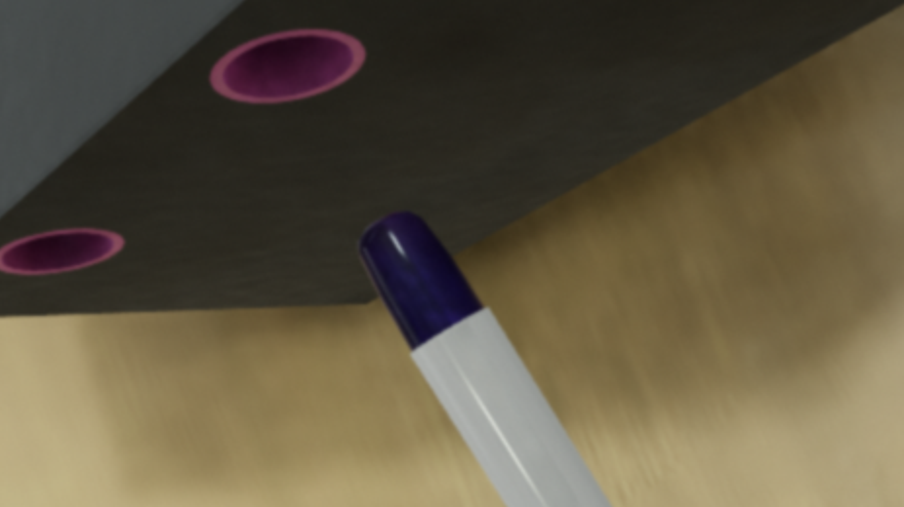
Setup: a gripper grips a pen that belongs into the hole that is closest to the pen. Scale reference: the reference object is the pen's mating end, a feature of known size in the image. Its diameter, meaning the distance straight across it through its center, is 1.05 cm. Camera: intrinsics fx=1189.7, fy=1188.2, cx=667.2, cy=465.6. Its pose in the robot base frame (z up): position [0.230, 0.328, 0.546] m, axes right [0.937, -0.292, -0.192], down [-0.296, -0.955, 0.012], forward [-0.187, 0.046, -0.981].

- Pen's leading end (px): (380, 220)
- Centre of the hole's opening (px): (289, 68)
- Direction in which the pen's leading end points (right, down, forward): [-0.51, -0.85, -0.14]
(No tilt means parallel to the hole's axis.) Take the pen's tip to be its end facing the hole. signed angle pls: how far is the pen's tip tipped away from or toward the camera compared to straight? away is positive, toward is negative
-8°
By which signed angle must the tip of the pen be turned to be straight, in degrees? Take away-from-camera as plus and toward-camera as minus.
+8°
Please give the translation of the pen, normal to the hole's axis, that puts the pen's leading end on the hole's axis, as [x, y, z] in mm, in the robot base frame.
[-3.8, 0.0, 3.3]
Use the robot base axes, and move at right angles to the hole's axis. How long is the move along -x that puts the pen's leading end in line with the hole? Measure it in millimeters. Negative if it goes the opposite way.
4
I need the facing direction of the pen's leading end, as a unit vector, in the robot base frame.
[-0.20, 0.95, 0.22]
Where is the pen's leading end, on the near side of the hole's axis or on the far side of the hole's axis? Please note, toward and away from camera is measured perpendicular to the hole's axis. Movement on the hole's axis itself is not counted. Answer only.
Far side
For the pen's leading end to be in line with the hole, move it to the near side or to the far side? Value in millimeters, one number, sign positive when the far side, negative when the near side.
-2
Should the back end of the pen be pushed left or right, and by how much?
Left, 16°
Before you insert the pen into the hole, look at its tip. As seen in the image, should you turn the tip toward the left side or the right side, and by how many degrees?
The right side, 16 degrees
